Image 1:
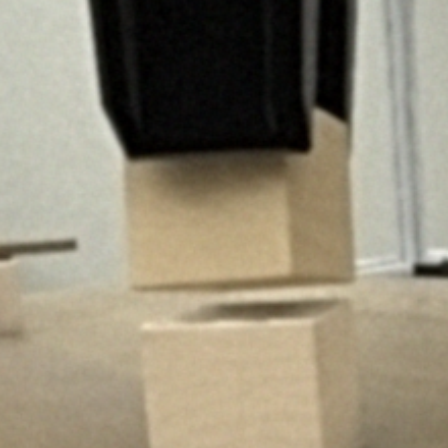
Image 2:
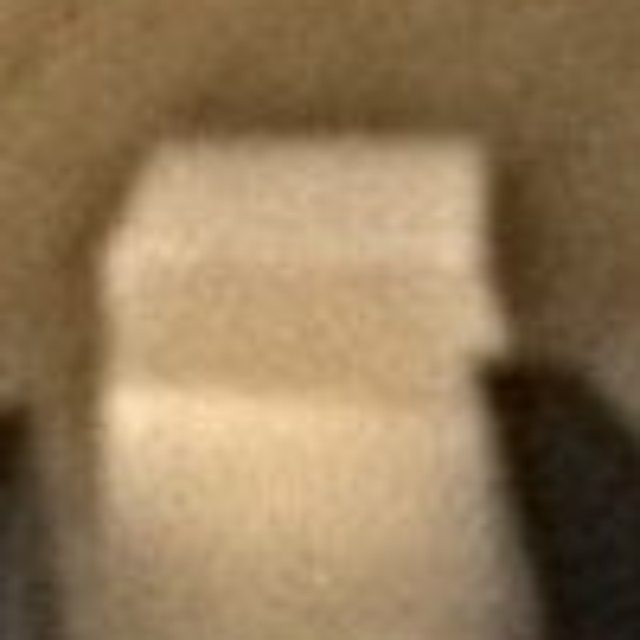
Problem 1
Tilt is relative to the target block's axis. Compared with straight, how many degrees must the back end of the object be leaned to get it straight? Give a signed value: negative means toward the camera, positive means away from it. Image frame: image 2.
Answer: +3°
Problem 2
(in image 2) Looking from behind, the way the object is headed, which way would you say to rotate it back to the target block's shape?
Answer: Counterclockwise.
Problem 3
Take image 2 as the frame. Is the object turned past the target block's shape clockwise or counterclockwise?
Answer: clockwise
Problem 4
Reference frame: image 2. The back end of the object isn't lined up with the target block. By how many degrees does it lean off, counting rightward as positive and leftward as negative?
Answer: +7°
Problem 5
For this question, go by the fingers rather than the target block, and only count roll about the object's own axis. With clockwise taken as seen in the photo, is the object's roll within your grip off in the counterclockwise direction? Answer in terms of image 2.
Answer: No
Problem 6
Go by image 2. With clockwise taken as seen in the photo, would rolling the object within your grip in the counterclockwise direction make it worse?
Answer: No
